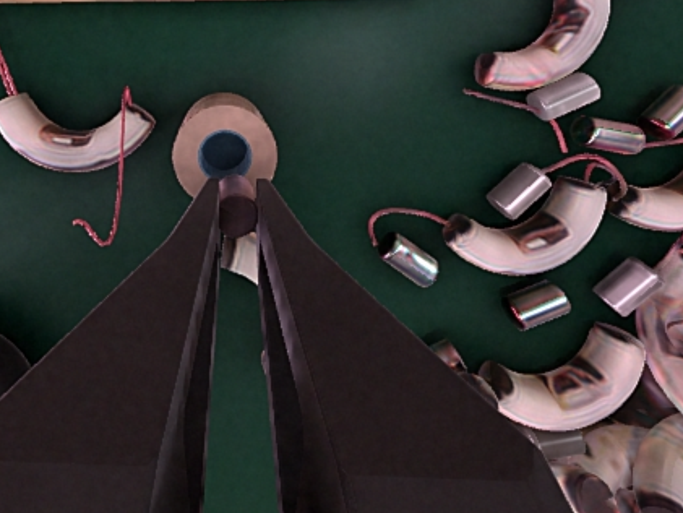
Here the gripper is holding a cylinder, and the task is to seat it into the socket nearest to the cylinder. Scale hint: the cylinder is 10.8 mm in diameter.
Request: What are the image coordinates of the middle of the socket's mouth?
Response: [224, 156]
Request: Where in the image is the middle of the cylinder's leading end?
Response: [234, 192]
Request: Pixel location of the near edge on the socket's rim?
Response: [222, 132]
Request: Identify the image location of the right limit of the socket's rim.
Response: [249, 154]
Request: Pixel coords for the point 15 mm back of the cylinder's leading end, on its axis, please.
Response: [236, 211]
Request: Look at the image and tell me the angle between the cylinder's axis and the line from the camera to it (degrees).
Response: 18°
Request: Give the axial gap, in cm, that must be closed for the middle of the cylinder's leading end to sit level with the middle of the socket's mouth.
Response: Can't tell exactly when looking along the axis: roughly 0 to 0.7 cm. A look from the side would settle it.
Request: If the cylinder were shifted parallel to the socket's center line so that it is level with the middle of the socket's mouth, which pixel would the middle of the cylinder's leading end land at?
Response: [233, 187]
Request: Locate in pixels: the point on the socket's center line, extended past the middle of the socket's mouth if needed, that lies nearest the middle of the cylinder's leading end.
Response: [225, 160]
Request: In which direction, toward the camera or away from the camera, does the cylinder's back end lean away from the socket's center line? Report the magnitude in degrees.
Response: Toward, 2°
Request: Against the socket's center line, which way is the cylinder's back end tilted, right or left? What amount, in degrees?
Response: 0°
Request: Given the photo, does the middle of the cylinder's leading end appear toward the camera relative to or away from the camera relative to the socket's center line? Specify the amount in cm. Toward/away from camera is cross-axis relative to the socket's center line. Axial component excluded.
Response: Away, 0.9 cm
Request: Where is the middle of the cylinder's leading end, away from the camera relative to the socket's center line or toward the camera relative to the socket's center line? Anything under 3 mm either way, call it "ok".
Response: Away
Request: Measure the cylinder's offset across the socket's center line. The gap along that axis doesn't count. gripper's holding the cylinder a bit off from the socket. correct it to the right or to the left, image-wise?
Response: to the left
